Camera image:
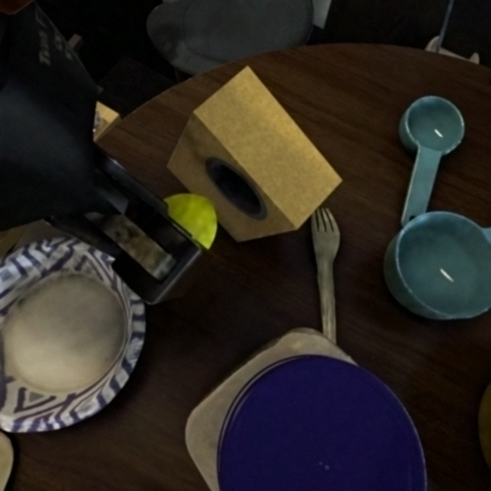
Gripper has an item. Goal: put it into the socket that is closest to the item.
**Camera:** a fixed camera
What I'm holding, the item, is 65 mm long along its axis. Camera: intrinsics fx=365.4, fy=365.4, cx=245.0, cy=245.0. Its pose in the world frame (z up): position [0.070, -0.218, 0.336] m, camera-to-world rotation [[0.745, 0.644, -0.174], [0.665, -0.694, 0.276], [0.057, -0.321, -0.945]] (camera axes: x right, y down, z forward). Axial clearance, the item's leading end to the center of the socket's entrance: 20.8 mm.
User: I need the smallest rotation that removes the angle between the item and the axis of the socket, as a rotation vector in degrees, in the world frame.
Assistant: [-1, 0, -1]
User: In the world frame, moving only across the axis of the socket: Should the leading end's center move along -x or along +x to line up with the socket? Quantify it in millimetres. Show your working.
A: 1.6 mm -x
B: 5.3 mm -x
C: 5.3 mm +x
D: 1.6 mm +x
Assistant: Move toward the bottom of the picture ≈ 7.1 mm, along [0.95, 0.00, -0.32]
Move to the far side ≈ 4.5 mm, along [-0.32, 0.00, -0.95]
x: 7.1 × 0.95 + 4.5 × -0.32 = 5.3 mm
=> C
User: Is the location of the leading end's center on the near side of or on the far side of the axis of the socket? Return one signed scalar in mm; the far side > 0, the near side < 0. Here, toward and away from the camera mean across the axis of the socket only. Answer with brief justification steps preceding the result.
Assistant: Leading end at [209, 200], socket at [235, 190]
Gap along the axis ≈ 20.8 mm
Pushed straight in, it lands at [230, 181]
Its miss has a component of 2.3 px to the near side
Scale that way ≈ 0.51 px/mm
Offset = 2.3 / 0.51 = 4.5 mm
=> -4.5
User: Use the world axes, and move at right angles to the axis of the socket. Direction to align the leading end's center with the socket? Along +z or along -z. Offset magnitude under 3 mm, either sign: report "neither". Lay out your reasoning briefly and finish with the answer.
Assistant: Move toward the bottom of the picture ≈ 7.1 mm, along [0.95, 0.00, -0.32]
Move to the far side ≈ 4.5 mm, along [-0.32, 0.00, -0.95]
z: 7.1 × -0.32 + 4.5 × -0.95 = -6.5 mm
=> -z
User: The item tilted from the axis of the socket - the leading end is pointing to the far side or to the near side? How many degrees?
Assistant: near side, 1°
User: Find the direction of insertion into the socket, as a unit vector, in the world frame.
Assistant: [0.00, 1.00, 0.00]
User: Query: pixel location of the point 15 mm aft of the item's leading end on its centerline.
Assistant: [194, 215]
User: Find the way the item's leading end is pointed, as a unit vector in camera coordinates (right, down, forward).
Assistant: [0.66, -0.71, 0.26]
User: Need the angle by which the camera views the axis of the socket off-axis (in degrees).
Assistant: 69°
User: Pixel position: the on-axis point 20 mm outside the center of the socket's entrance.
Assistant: [216, 208]
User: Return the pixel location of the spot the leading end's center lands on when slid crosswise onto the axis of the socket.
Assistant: [215, 209]
